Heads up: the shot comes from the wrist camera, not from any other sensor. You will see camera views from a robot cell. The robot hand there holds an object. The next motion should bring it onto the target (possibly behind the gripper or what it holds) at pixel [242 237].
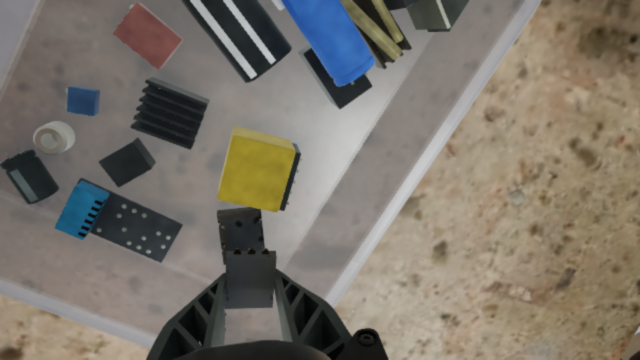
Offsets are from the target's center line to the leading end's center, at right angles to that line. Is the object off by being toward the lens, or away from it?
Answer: Away from the lens, 6.7 mm.
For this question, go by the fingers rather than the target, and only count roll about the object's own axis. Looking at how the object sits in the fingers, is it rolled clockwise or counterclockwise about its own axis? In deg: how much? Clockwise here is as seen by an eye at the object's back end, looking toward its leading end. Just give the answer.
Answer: 6° clockwise
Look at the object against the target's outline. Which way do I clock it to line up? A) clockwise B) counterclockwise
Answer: B
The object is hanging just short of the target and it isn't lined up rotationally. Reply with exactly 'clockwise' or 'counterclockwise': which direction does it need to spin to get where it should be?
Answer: counterclockwise
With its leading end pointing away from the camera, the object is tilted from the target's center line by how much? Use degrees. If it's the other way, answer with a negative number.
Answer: -7
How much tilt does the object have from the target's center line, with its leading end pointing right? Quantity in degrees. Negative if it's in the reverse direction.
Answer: -1
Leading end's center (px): (250, 276)
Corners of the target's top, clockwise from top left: (216, 214), (261, 209), (266, 260), (223, 265)
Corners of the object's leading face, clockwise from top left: (226, 250), (275, 250), (271, 300), (225, 301)
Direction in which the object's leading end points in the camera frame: [-0.16, -0.43, 0.89]
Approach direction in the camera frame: [-0.16, -0.31, 0.94]
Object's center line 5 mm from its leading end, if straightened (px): (250, 282)
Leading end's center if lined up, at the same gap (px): (241, 262)
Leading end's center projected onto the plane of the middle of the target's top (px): (249, 250)
